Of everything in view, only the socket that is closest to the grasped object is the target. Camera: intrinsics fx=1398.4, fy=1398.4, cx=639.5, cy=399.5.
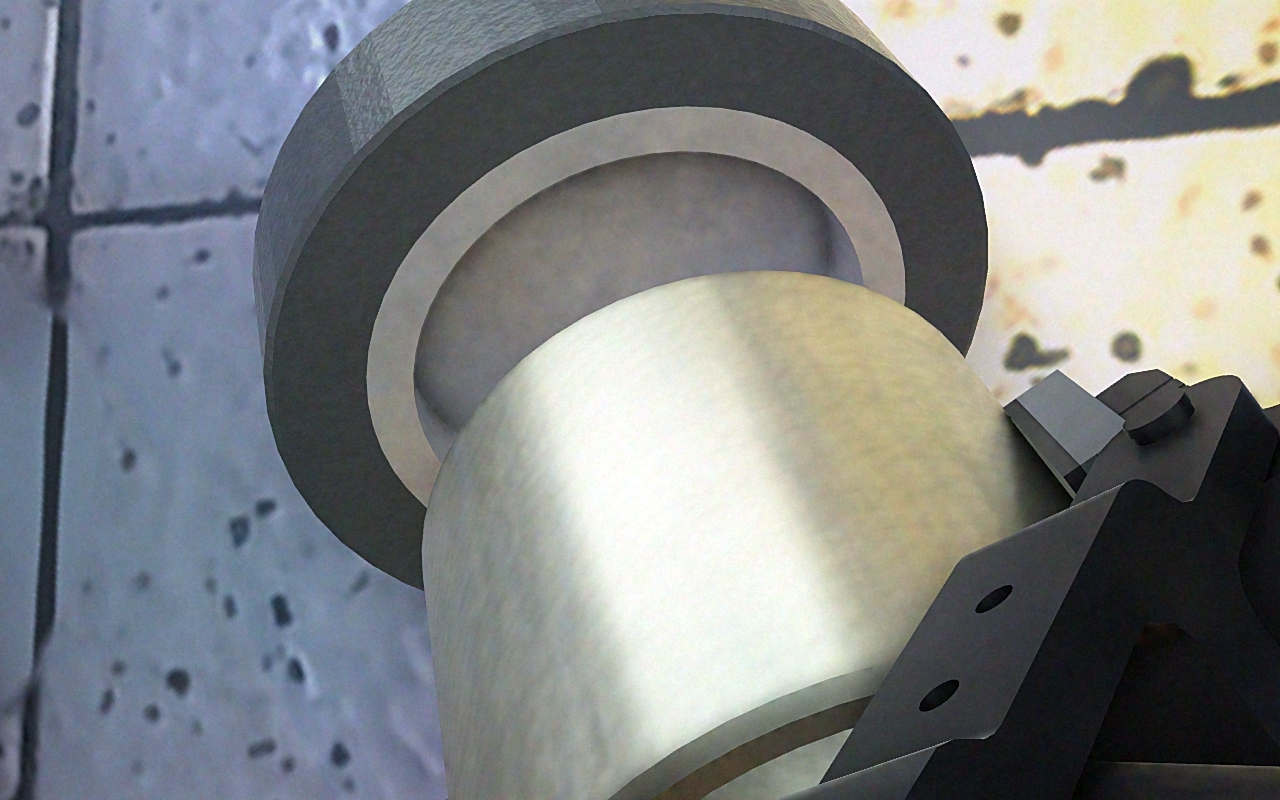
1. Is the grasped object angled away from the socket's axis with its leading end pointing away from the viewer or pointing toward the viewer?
Away
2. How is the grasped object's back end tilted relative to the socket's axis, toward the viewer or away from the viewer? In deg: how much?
8° toward
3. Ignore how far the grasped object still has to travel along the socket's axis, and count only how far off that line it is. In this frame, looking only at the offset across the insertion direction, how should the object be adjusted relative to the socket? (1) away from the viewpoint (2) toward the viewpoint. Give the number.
1
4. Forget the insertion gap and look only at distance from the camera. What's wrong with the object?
Too close to the camera.
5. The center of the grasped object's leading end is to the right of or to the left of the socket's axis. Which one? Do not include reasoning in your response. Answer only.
Left
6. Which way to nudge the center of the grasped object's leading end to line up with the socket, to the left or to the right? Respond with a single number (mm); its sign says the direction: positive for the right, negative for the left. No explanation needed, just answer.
+1
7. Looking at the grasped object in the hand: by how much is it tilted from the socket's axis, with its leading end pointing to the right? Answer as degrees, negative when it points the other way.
+1
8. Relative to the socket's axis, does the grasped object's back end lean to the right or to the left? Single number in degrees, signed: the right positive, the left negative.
-1
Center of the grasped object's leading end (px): [717, 529]
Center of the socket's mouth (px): [646, 358]
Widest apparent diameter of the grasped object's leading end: 592 px
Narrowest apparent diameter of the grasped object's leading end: 453 px
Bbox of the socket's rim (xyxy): [414, 153, 863, 529]
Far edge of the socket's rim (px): [711, 503]
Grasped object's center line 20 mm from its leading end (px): [763, 643]
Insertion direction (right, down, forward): [-0.27, -0.62, 0.74]
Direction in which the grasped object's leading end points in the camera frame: [-0.20, -0.53, 0.83]
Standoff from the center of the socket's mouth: 49 mm
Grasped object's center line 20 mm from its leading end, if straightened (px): [774, 657]
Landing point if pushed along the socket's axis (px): [613, 296]
